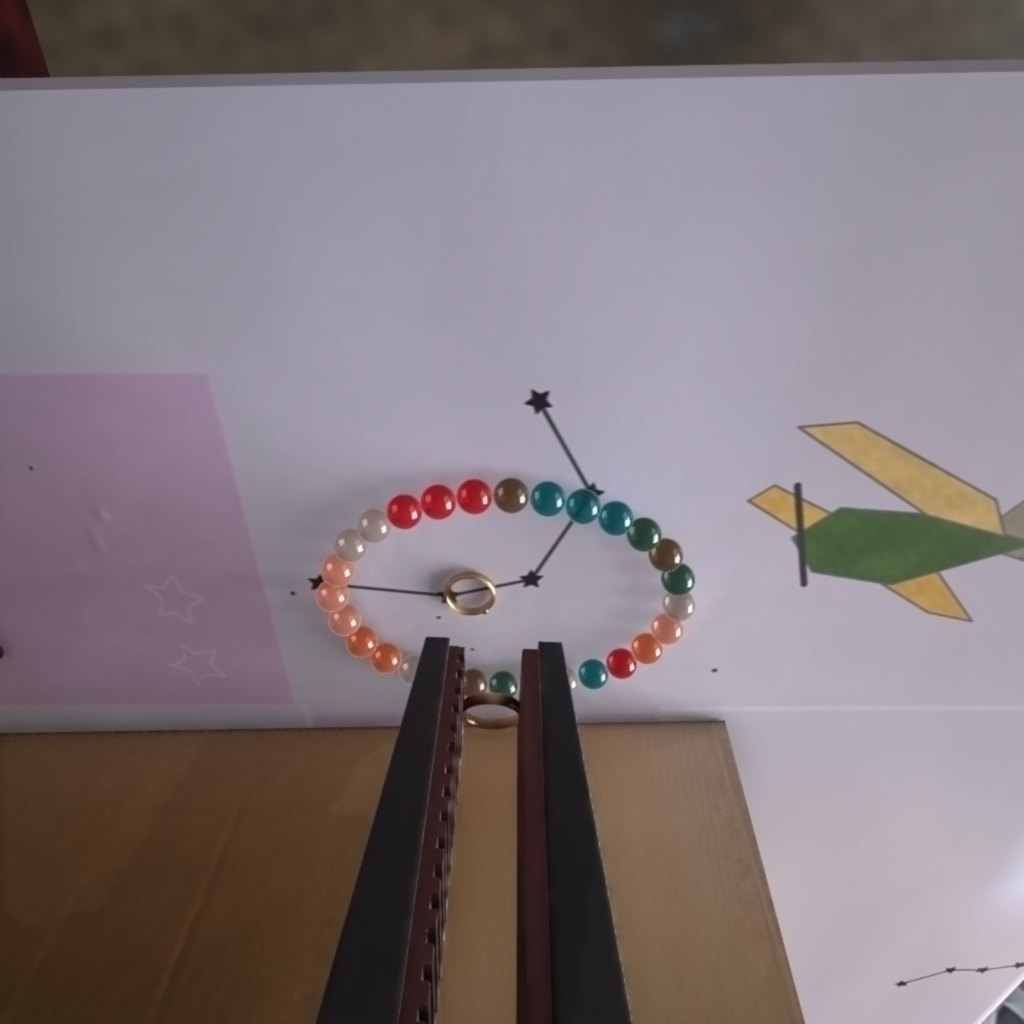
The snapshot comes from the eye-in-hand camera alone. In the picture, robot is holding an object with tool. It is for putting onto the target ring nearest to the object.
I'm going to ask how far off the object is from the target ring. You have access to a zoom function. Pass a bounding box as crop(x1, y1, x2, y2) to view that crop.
crop(380, 550, 660, 830)
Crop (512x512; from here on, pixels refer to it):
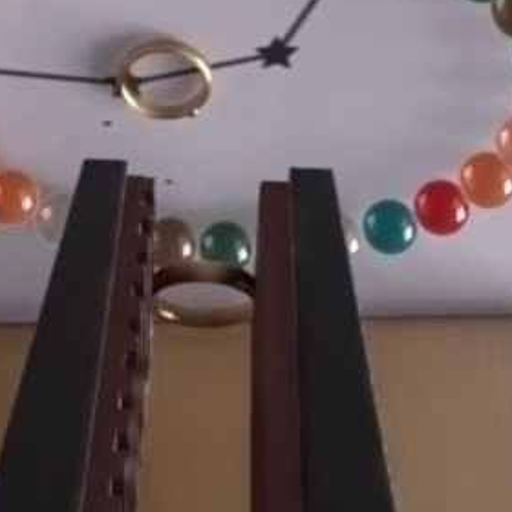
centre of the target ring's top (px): (166, 87)
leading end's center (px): (200, 285)
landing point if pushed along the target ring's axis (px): (207, 89)

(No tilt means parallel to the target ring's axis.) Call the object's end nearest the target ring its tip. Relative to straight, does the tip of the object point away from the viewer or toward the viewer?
toward

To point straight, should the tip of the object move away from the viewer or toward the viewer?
away
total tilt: 15.7°
